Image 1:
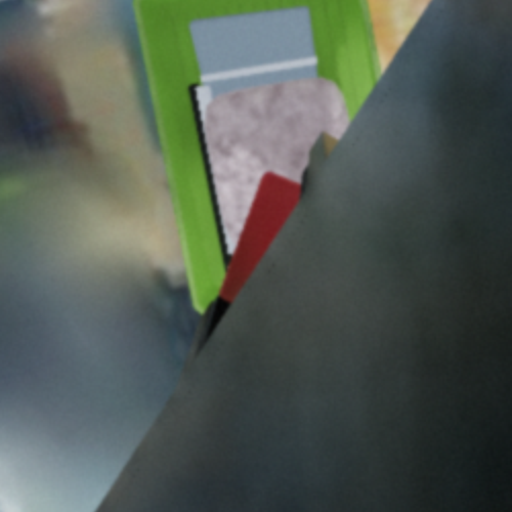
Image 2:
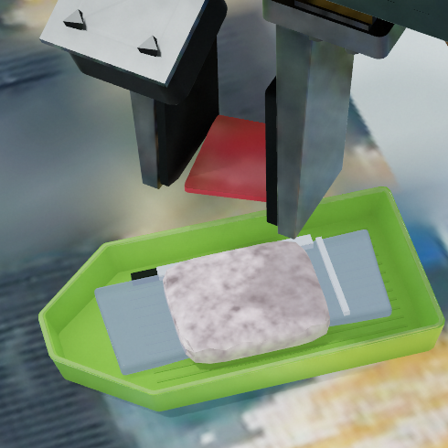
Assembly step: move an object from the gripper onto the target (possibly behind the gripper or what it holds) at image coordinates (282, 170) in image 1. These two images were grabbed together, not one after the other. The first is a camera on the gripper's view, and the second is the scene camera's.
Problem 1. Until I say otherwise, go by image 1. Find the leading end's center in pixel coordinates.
(311, 261)
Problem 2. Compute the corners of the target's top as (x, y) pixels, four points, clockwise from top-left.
(203, 106), (335, 86), (361, 234), (231, 251)
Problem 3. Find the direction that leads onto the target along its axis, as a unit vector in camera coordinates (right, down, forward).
[0.14, -0.18, 0.97]
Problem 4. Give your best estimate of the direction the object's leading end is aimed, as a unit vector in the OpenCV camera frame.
[0.14, -0.15, 0.98]
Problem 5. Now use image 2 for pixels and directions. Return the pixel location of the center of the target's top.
(245, 289)
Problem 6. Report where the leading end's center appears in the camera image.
(248, 165)
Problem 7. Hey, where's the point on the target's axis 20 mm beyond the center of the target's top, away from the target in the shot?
(242, 231)
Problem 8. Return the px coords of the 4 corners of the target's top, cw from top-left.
(164, 262), (296, 234), (328, 318), (192, 347)
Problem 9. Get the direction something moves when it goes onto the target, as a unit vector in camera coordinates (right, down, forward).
[0.02, 0.67, 0.74]
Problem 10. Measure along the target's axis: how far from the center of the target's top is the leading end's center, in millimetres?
50.0 mm
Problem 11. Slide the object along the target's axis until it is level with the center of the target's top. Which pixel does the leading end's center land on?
(256, 316)
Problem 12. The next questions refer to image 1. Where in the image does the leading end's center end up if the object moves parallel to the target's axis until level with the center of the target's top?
(322, 163)
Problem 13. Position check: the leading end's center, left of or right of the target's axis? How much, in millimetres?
right, 8.1 mm
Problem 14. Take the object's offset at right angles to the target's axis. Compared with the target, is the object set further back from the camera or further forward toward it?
Further forward
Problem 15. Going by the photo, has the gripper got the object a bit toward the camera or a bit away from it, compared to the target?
A bit toward the camera, 3.2 mm.
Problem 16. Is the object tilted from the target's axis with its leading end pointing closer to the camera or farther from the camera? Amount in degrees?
farther, 1°
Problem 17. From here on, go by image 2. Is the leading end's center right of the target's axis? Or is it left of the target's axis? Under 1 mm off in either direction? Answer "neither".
right
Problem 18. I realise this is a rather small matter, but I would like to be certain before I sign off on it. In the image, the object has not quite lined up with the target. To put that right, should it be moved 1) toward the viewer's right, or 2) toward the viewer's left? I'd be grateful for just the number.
2
